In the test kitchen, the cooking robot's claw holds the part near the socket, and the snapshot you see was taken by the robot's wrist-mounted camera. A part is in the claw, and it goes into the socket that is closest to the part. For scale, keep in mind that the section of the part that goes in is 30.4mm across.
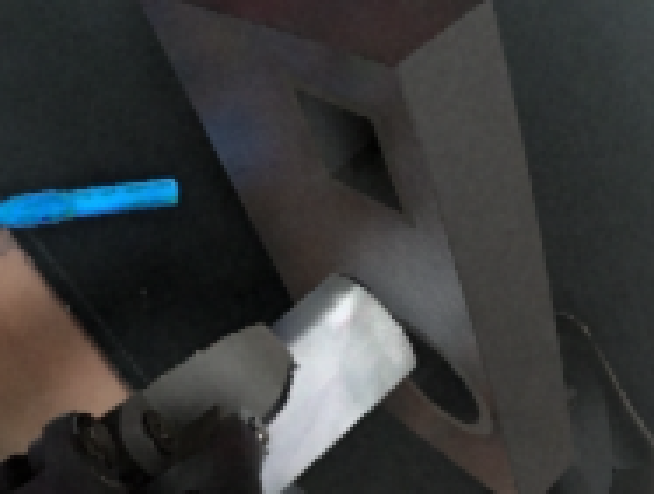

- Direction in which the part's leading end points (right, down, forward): [0.73, -0.64, 0.26]
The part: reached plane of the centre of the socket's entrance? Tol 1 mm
Yes
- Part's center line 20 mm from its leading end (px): [317, 369]
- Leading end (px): [376, 316]
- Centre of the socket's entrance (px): [432, 376]
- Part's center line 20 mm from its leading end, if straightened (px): [317, 369]
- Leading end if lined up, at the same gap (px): [431, 377]
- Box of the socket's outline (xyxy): [385, 326, 480, 424]
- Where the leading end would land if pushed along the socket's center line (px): [377, 315]
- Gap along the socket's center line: 0.3 mm
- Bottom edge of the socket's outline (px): [476, 424]
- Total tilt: 0°
